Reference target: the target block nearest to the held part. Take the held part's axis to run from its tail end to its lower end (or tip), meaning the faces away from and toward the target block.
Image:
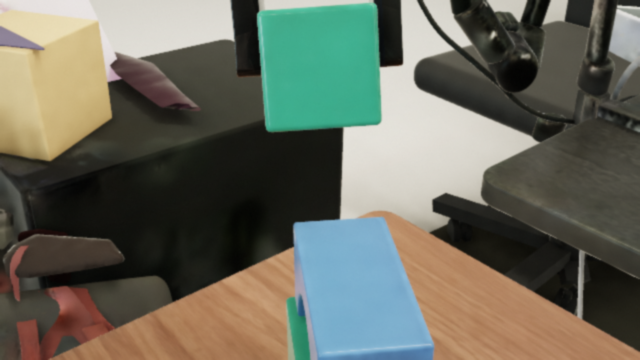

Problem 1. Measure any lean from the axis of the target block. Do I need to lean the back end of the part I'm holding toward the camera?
Yes.

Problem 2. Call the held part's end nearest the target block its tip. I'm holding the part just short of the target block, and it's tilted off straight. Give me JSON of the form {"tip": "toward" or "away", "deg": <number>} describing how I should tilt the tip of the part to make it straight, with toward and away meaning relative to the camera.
{"tip": "away", "deg": 15}

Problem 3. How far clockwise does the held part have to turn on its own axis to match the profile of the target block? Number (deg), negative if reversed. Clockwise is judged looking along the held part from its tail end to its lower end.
-8

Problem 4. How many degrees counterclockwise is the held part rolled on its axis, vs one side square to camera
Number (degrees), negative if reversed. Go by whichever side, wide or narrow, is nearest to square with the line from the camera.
-1

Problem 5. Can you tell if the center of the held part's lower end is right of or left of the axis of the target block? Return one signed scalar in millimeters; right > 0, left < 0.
-9.5

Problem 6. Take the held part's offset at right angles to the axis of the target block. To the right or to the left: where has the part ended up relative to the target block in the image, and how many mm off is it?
To the left, 9.5 mm

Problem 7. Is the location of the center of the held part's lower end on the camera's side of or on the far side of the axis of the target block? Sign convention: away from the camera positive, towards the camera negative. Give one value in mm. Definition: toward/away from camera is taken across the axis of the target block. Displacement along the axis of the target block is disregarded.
29.3

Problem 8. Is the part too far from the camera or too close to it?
Too far from the camera, by 29.3 mm.

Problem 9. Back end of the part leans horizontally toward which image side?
Left
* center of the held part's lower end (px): [325, 112]
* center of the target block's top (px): [355, 275]
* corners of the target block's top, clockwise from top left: [292, 220], [385, 214], [437, 346], [316, 356]
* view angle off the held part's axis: 82 deg
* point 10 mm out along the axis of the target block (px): [356, 245]
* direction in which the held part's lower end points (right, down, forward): [0.07, 0.97, 0.23]
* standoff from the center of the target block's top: 35.7 mm
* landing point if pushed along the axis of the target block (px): [324, 218]
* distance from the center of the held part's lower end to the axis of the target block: 30.8 mm
